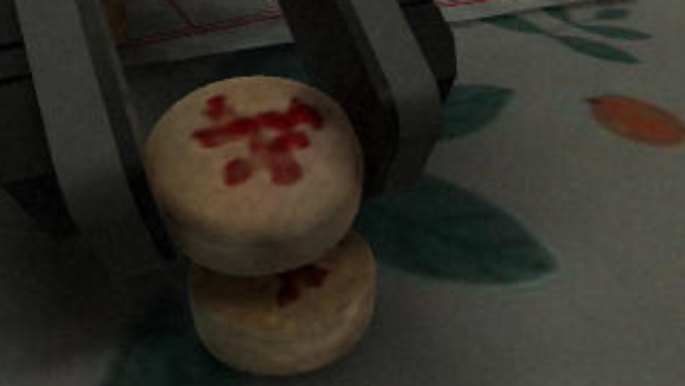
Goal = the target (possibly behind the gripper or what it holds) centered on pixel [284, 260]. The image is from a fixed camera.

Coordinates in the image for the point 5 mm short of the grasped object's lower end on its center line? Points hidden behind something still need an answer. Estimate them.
(259, 169)
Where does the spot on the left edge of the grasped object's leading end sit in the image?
(158, 202)
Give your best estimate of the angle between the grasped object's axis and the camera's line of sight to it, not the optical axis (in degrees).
37.0
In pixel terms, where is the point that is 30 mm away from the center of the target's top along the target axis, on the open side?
(273, 49)
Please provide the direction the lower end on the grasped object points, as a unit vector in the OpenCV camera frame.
[-0.12, 0.61, 0.78]
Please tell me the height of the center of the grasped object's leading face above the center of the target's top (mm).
10.0
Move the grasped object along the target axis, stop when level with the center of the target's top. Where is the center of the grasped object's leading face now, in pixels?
(266, 253)
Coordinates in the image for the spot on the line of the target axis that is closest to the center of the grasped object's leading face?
(281, 200)
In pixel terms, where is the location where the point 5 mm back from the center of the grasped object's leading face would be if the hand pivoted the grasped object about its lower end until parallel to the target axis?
(260, 161)
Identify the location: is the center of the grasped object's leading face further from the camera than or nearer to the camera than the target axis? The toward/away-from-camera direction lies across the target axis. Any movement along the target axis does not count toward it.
Further
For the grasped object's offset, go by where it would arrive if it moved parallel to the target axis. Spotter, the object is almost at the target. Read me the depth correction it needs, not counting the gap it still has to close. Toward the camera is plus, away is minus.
+1.6 mm
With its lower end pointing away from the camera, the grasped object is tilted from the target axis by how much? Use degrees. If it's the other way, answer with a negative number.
17.2
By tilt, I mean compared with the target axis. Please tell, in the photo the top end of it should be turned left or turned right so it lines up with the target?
right
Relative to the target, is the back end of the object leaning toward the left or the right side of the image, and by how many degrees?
Toward the left side, 1.6 degrees
